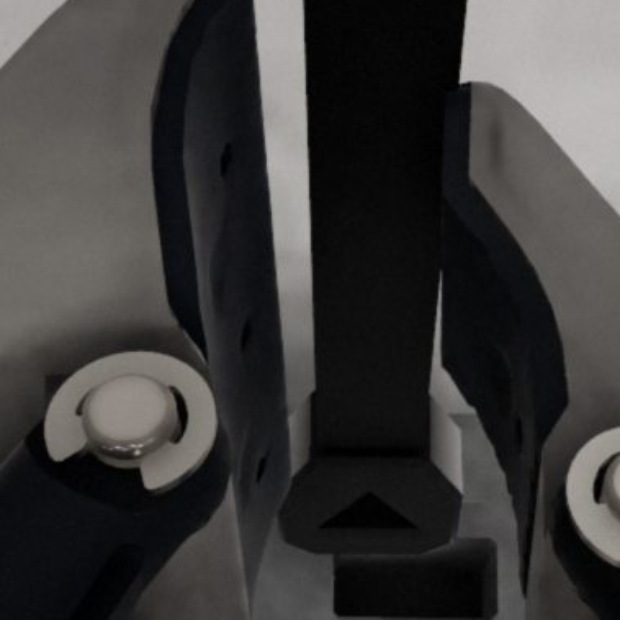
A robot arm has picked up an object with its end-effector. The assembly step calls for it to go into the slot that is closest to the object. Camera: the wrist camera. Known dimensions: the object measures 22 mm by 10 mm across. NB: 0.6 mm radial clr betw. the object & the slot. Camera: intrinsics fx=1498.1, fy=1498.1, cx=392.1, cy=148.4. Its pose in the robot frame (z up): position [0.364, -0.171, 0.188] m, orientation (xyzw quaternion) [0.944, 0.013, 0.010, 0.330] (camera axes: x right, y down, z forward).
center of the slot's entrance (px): (415, 576)
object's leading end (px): (367, 519)
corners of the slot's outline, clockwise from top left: (334, 535), (496, 538), (498, 619), (331, 616)
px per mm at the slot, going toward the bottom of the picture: 7.3
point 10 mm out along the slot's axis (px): (418, 563)
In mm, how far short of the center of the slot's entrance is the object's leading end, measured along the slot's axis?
Unclear when looking along the axis: about 19 to 42 mm. A look from the side would help.
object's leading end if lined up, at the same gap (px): (423, 545)
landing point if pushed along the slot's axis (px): (364, 552)
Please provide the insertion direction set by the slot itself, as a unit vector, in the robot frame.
[0.00, -0.90, -0.43]
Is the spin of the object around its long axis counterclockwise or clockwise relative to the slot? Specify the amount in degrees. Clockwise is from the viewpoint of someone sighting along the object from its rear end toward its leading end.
counterclockwise, 1°
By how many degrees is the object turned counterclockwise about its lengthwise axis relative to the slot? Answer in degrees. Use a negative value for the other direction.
1
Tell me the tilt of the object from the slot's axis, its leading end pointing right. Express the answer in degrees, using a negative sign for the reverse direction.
0
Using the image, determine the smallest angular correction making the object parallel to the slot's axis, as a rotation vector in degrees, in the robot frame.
[11, 0, 0]
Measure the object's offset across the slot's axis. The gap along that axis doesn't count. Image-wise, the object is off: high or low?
High
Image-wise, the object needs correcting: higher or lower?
Lower
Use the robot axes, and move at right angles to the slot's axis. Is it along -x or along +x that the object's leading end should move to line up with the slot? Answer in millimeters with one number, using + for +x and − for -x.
7
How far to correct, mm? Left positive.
-7 mm
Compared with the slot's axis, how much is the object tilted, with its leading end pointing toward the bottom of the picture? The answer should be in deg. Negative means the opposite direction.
11
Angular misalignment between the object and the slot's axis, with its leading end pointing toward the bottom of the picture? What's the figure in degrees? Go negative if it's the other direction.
11
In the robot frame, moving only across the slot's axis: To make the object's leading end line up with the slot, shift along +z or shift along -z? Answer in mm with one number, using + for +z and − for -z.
3
